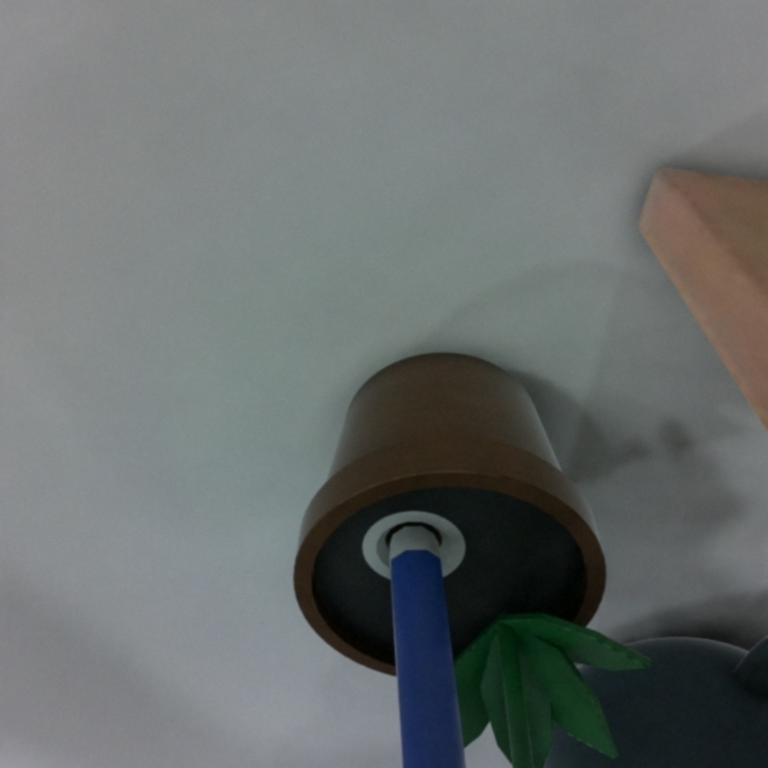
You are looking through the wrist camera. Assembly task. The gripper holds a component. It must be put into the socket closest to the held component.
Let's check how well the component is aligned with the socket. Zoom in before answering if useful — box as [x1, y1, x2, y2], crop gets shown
[300, 460, 530, 690]
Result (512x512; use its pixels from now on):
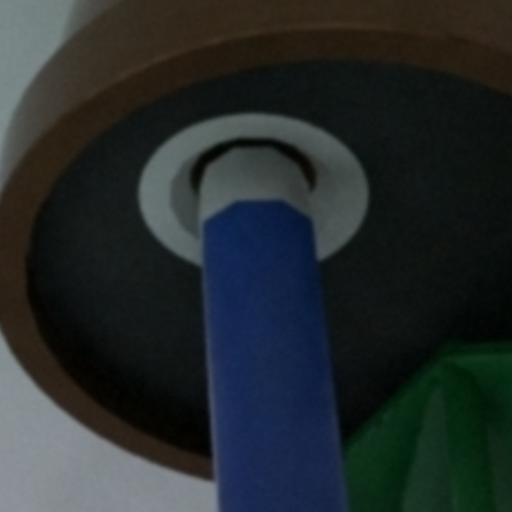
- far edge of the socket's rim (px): (253,251)
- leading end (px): (251,176)
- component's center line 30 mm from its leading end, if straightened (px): (252,448)
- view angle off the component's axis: 50 degrees
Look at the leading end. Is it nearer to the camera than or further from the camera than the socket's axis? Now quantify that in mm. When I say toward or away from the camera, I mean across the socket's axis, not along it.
nearer, 4.4 mm
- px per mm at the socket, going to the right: 10.4
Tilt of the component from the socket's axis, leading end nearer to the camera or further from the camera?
nearer
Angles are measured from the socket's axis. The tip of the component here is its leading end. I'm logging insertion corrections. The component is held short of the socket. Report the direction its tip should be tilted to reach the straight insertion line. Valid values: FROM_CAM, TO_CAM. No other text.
FROM_CAM
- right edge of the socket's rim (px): (332,197)
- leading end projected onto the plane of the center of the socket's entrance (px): (251,165)
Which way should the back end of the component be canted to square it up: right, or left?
It should be canted left.
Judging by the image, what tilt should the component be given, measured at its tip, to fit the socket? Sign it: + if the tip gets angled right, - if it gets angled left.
4°
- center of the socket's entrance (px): (253,197)
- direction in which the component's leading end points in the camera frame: [-0.04, -0.62, 0.78]
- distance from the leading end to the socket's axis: 4.4 mm
